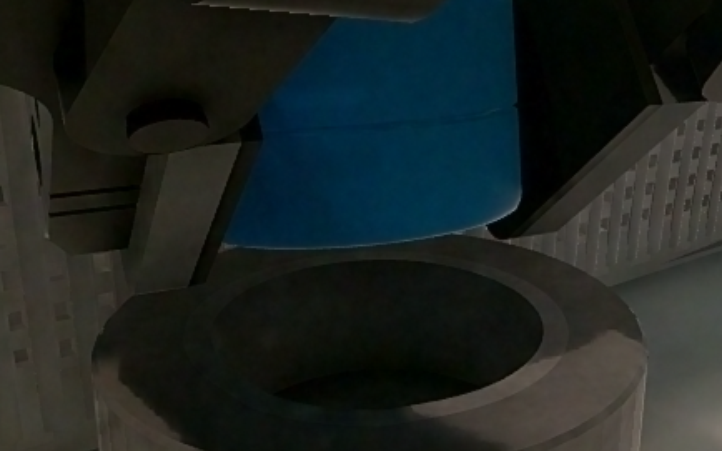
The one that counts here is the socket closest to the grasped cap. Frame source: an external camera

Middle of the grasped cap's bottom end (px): [368, 220]
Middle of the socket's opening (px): [381, 324]
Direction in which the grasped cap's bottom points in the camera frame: [0.06, 0.98, 0.17]
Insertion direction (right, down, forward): [-0.06, 0.94, 0.34]
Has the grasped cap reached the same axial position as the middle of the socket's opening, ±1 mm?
No
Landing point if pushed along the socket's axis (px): [368, 311]
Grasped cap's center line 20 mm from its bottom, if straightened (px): [367, 30]
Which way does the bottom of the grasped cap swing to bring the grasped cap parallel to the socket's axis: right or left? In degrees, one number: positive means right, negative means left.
-5
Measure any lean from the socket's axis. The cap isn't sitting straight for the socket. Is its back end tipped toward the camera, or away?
Away
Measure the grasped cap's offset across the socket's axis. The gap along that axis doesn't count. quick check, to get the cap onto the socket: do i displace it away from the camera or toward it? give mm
toward the camera, 3 mm
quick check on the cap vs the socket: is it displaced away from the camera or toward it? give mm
away from the camera, 3 mm
